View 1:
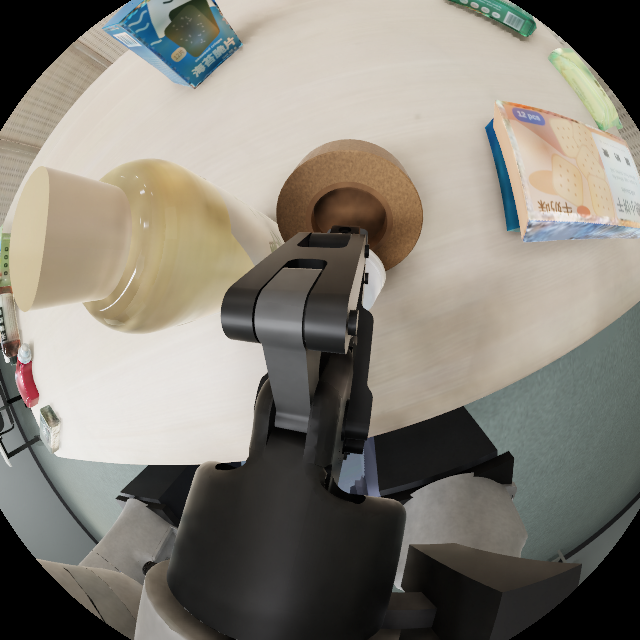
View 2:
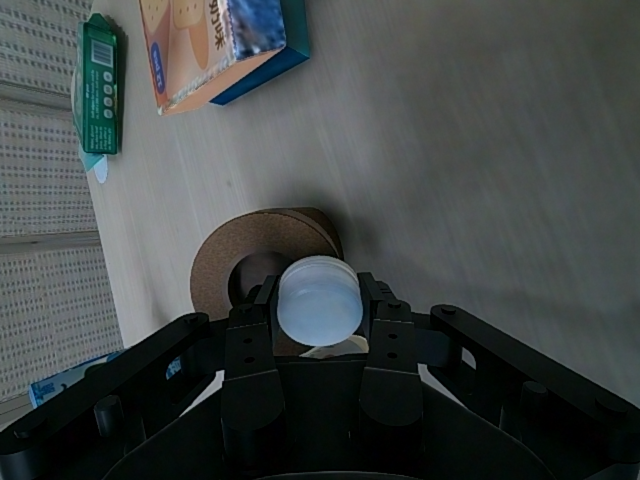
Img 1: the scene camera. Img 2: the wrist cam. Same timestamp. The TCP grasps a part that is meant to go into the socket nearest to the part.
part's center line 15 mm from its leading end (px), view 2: (319,309)
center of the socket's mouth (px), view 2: (267,289)
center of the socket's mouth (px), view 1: (349,222)
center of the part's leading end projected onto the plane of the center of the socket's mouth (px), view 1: (353,261)
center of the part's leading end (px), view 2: (319,289)
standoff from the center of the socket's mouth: 0.0084 m
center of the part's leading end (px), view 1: (353,269)
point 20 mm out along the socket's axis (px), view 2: (260,303)

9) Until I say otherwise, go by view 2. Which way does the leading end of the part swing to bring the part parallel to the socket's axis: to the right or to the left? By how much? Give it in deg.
6.0° right

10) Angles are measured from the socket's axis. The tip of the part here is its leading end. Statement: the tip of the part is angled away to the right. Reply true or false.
false

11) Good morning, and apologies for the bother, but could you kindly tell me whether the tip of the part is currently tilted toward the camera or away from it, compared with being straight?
Toward

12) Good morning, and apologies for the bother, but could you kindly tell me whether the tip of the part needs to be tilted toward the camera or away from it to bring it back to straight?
Away
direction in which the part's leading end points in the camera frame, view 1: [0.45, -0.71, 0.54]

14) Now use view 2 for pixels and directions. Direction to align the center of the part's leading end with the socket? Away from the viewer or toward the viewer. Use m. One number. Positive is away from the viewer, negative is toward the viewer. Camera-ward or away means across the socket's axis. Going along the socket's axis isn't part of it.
0.0101

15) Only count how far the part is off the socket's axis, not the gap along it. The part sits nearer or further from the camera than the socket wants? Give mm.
Nearer, 10.1 mm.
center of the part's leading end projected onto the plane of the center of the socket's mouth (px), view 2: (319,284)

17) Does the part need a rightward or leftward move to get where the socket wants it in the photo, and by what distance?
Leftward, 26.2 mm

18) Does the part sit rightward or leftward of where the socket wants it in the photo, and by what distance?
Rightward, 26.2 mm

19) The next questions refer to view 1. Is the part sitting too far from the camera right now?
Yes
